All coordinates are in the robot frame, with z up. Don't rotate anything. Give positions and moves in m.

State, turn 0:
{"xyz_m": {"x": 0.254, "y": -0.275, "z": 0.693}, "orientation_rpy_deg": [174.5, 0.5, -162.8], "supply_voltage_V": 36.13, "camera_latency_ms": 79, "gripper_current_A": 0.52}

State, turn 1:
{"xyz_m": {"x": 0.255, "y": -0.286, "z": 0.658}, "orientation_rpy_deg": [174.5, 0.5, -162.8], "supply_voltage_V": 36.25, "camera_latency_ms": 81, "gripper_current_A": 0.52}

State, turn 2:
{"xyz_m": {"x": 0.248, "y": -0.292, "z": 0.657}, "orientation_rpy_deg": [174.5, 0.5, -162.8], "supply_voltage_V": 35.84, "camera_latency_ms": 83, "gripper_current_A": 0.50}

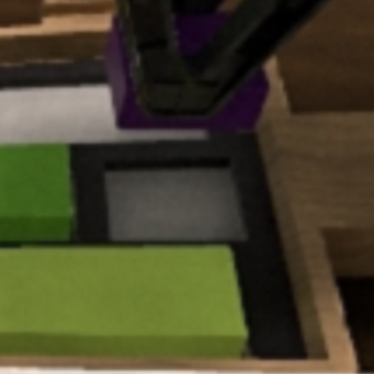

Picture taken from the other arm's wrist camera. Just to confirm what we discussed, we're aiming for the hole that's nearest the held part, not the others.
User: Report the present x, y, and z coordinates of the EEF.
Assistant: {"x": 0.248, "y": -0.292, "z": 0.657}
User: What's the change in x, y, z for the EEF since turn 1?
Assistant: {"x": -0.007, "y": -0.006, "z": -0.001}
